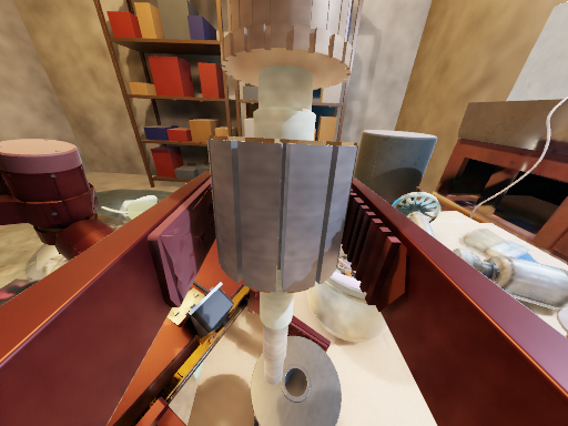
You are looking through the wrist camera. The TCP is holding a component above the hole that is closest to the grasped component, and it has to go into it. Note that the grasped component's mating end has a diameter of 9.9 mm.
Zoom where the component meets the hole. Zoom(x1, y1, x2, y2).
zoom(210, 306, 330, 426)
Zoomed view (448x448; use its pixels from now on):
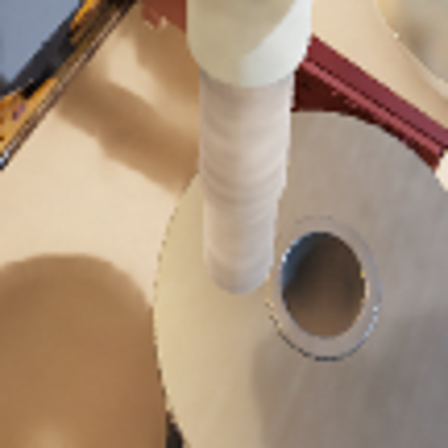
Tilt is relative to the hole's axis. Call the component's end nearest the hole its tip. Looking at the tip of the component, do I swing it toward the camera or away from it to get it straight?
Away
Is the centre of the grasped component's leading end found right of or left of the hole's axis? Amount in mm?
left, 13.3 mm
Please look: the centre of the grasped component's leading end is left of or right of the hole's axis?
left
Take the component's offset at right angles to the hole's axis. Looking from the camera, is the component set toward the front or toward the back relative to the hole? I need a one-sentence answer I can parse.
It is set toward the front.
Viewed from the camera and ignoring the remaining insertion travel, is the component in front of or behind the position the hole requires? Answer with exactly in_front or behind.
in_front
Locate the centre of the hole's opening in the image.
(322, 282)
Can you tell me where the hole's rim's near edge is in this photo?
(319, 336)
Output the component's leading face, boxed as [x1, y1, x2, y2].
[204, 220, 272, 299]
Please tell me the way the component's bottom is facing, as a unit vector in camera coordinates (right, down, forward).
[-0.05, 0.93, 0.36]
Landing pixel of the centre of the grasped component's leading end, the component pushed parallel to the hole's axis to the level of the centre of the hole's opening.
(237, 315)
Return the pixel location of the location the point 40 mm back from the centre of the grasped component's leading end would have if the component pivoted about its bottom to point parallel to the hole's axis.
(243, 99)
